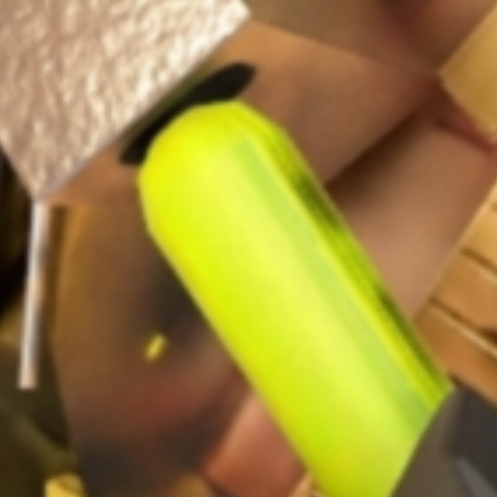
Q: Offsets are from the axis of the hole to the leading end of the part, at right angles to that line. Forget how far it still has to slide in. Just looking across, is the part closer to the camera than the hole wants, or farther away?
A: closer

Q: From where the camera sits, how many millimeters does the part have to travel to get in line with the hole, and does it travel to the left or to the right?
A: 2 mm, to the right
